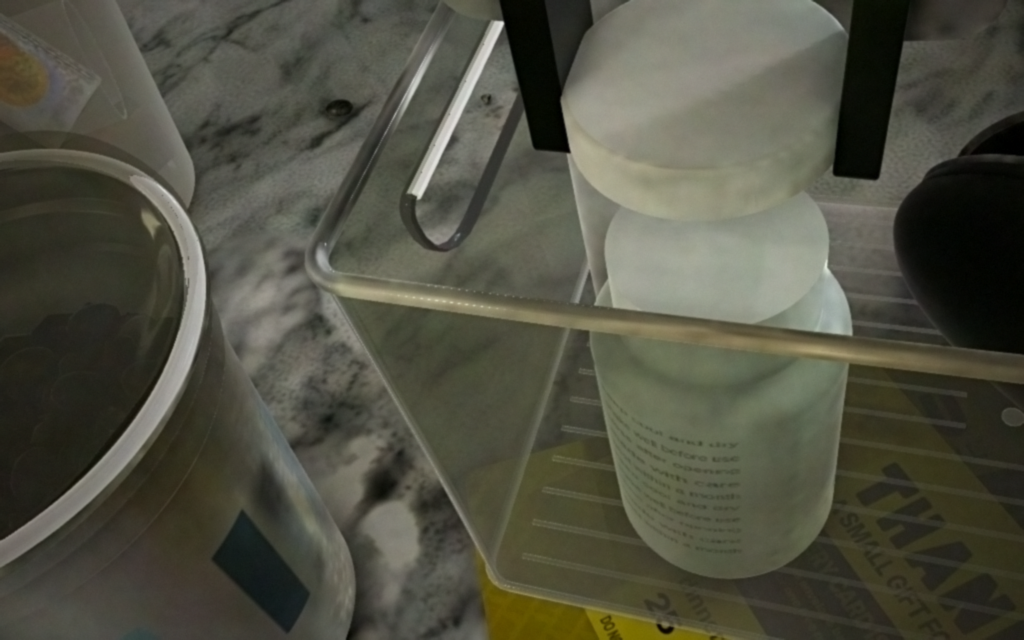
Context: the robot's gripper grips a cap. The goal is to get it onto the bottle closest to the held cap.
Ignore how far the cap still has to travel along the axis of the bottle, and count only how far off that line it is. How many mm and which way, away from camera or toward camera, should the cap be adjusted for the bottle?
5.3 mm toward the camera.

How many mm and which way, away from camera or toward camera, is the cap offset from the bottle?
5.3 mm away from the camera.

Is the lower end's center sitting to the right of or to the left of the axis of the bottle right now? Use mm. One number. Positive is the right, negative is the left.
-0.4

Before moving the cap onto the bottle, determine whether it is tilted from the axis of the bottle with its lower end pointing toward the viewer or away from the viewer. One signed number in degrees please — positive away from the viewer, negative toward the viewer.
0.4
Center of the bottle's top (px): (714, 240)
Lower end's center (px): (705, 118)
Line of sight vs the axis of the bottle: 41.1 degrees
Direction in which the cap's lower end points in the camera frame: [0.19, 0.59, 0.78]
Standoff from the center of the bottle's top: 25.1 mm
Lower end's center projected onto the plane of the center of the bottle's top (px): (711, 219)
